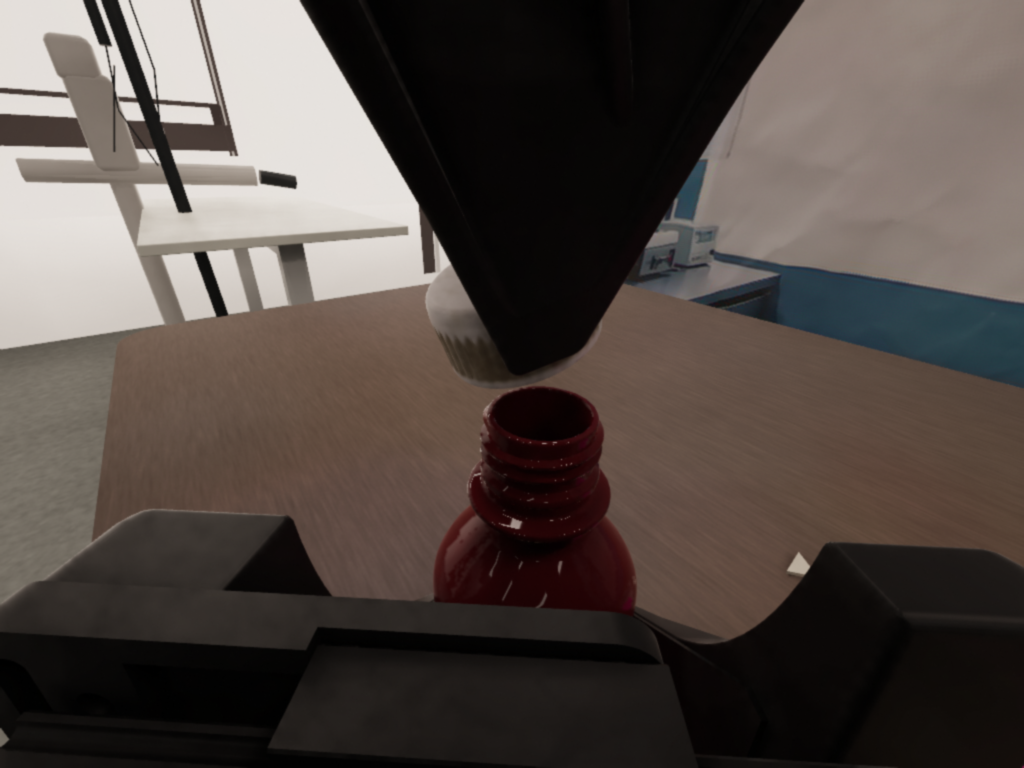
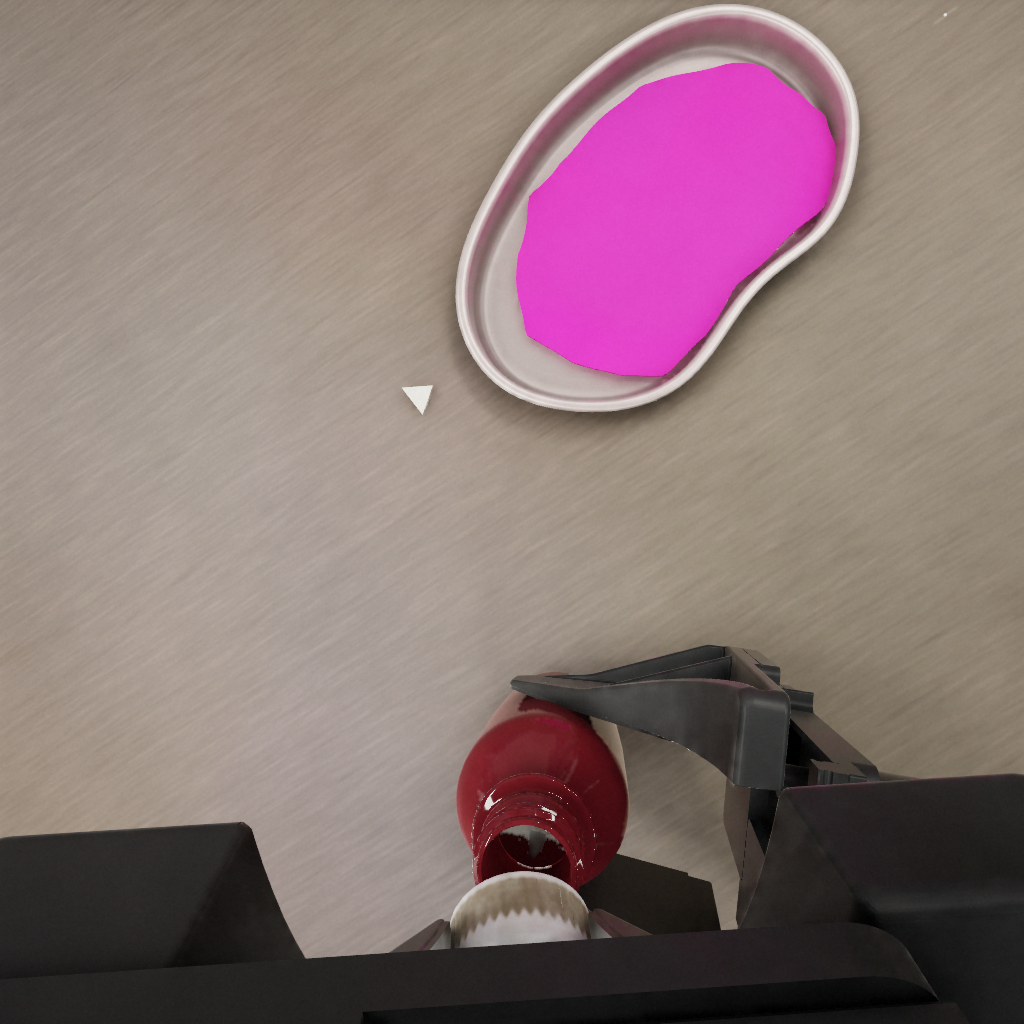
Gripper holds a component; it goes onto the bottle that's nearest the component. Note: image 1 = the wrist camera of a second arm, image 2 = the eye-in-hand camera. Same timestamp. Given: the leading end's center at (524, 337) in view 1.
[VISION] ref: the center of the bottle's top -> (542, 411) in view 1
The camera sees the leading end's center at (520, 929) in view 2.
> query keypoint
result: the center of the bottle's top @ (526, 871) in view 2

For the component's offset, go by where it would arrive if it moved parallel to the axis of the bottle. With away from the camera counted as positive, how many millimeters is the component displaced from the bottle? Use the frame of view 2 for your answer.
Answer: 4.3 mm
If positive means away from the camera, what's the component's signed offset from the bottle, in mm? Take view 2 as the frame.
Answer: +4.3 mm
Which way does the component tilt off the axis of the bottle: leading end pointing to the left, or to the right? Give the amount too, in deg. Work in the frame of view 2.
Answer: 14° left
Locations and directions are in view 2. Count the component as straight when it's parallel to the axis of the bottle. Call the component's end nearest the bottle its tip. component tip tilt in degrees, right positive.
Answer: -14
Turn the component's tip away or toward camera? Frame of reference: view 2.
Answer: away
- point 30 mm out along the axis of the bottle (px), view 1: (550, 271)
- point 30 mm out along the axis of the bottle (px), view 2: (510, 939)
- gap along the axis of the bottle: 17.3 mm
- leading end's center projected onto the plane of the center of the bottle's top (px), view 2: (527, 891)
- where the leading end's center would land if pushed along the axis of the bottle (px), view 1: (522, 413)
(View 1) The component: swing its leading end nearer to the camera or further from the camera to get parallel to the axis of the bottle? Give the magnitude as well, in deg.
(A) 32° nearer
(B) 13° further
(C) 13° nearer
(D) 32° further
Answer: C
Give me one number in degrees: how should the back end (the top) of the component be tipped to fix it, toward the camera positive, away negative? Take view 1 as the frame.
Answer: -13°
